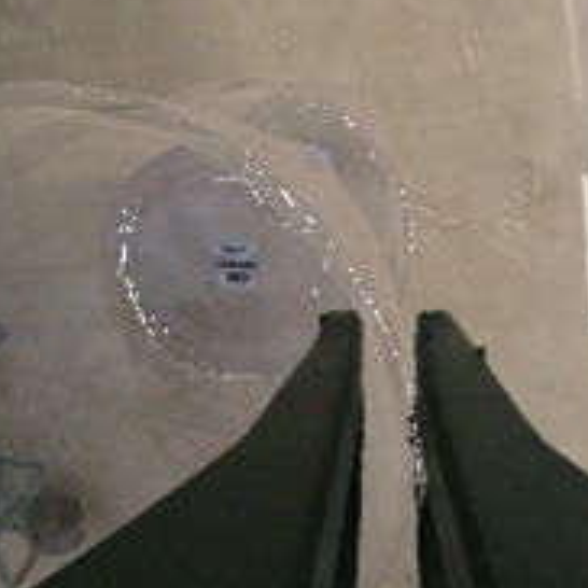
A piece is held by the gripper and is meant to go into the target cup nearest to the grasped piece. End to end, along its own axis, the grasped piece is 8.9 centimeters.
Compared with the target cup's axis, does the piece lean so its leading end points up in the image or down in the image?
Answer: Down
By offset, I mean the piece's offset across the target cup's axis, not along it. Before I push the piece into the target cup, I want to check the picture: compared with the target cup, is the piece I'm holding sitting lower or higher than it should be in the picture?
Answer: higher
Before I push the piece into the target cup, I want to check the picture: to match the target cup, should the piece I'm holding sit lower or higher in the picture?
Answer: lower
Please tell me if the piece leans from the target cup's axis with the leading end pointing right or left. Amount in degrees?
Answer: 3 degrees left
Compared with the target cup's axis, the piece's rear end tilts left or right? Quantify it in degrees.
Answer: 3 degrees right
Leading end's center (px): (239, 260)
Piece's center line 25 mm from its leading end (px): (209, 291)
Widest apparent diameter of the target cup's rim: 303 px
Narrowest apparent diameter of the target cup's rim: 270 px
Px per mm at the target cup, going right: 3.8
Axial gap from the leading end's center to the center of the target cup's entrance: 20.6 mm
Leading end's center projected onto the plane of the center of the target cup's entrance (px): (261, 232)
